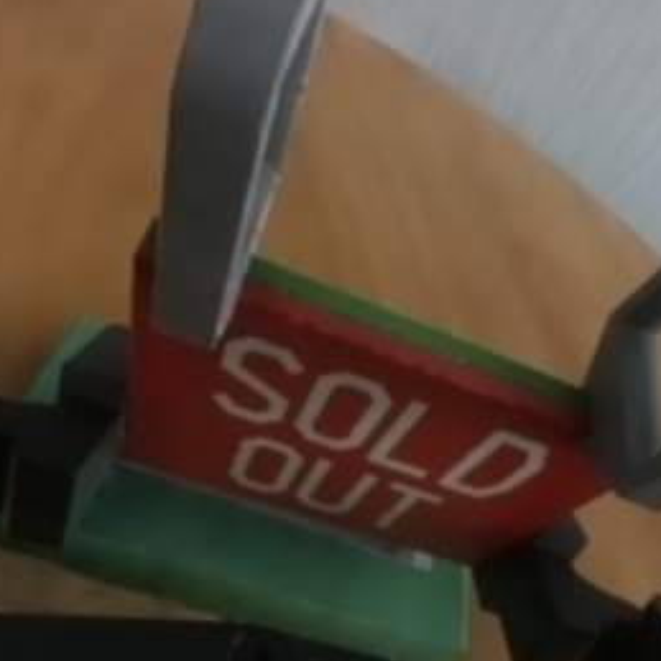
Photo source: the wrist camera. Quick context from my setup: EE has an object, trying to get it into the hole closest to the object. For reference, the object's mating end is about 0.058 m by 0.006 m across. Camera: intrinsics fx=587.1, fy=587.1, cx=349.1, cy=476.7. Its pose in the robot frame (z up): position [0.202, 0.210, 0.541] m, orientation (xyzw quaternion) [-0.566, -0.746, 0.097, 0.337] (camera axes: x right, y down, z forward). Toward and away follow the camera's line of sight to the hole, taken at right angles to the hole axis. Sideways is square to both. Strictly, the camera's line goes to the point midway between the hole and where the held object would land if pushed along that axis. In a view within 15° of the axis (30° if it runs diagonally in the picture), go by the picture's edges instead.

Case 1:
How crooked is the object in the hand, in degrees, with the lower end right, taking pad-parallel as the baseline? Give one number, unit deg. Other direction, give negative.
-1

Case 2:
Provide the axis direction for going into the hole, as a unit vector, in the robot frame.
[0.00, 0.00, -1.00]

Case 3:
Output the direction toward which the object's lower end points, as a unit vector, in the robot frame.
[-0.16, 0.03, -0.99]

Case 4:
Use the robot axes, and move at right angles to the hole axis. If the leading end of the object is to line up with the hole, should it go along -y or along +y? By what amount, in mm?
6 mm -y

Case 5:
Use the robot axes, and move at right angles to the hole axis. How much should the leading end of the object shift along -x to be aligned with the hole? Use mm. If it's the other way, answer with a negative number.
4

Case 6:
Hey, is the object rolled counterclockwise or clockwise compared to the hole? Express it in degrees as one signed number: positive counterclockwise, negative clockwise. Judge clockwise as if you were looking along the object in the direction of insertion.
1

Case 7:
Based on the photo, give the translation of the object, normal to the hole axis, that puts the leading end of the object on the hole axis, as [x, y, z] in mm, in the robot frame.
[-3.8, -6.5, 0.0]

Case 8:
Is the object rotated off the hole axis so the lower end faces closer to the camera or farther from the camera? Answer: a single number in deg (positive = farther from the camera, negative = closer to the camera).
9

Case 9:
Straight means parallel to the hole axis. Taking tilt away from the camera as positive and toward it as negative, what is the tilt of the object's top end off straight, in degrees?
-9°

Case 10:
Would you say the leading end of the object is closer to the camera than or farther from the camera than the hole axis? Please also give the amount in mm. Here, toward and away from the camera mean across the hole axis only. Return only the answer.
2 mm closer

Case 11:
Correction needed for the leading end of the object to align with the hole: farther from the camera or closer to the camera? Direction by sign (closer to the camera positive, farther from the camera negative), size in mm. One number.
-2
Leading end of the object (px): (313, 502)
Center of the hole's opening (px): (265, 495)
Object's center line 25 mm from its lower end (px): (369, 428)
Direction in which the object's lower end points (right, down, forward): [-0.34, 0.41, 0.85]
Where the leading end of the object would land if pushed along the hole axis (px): (296, 525)
